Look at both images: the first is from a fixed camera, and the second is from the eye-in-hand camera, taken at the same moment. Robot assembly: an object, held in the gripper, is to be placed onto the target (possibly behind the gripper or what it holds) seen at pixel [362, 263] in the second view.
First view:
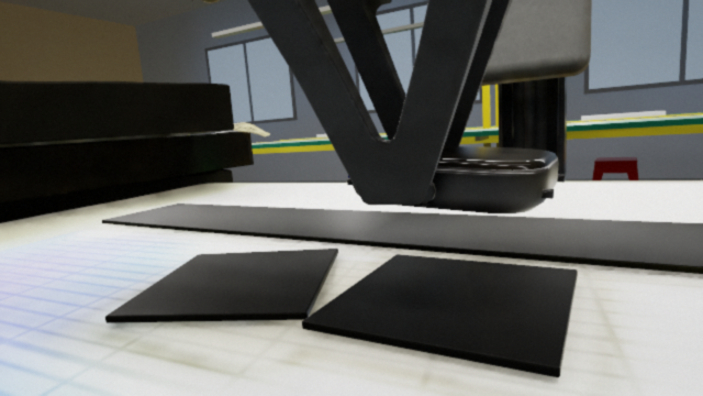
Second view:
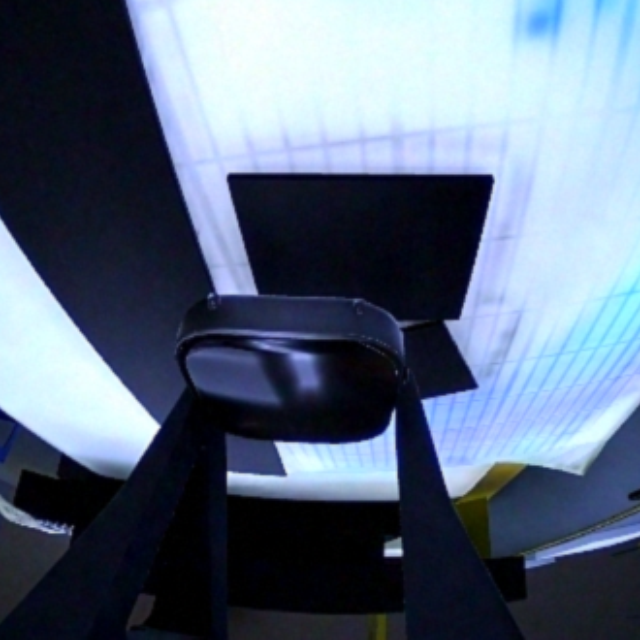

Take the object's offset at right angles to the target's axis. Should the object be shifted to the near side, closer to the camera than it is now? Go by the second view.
Yes
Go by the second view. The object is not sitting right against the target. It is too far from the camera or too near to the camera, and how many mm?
Too far from the camera, by 3.5 mm.
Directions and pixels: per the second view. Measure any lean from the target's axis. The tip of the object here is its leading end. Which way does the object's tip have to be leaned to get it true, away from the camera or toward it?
Toward
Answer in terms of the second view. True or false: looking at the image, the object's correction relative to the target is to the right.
True
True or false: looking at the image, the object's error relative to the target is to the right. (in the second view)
False
